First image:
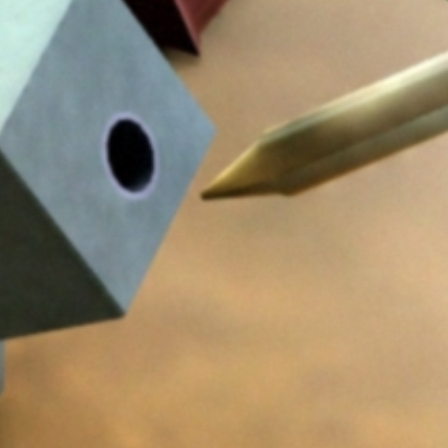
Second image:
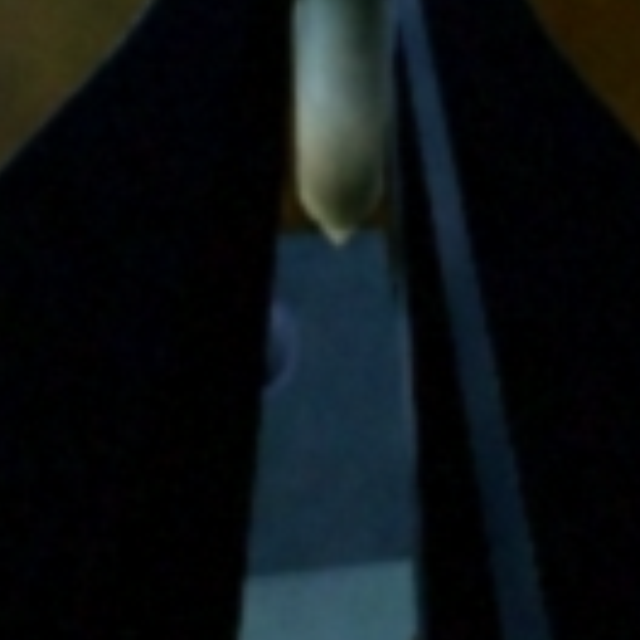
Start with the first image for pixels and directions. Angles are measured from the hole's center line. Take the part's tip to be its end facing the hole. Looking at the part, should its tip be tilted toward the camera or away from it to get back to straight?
away
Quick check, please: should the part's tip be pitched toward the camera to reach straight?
No
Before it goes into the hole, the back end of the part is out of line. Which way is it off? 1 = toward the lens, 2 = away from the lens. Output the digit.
2
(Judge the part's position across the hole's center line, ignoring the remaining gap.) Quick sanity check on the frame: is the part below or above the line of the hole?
Below
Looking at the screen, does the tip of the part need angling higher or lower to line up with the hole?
Higher
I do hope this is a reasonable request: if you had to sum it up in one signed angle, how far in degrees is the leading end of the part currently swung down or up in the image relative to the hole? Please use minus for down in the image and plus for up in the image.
-9.8°
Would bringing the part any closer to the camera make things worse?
Yes
